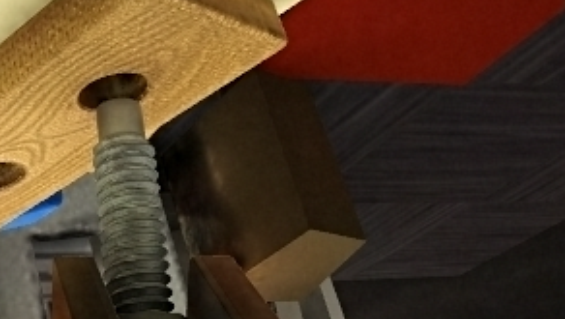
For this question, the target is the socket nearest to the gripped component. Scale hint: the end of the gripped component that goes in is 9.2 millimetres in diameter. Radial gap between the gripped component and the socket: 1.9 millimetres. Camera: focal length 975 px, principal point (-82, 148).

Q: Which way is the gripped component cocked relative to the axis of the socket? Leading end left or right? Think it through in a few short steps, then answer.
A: Leading end at (118, 107)
30 mm back along its center line: (134, 259)
If it were straight, that would be at (159, 256)
The difference has a component of 24.3 px left
At about 5.94 px/mm, that's 24.3 / 5.94 = 4.1 mm
Its back end leans asin(4.1 / 30) = 8° that way, so its leading end points right
Answer: Right
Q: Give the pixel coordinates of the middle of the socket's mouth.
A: (113, 93)
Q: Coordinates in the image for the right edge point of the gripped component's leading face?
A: (141, 104)
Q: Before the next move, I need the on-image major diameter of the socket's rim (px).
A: 71
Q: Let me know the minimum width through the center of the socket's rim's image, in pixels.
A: 34
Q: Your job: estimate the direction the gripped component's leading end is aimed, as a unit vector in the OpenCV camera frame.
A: [0.00, -0.89, 0.46]
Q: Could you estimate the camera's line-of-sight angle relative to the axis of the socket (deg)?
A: 61
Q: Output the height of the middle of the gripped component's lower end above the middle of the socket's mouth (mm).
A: 3.7
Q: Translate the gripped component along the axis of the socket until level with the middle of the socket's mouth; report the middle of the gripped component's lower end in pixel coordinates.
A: (113, 91)
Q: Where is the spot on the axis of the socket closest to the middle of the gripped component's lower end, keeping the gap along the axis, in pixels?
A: (118, 109)
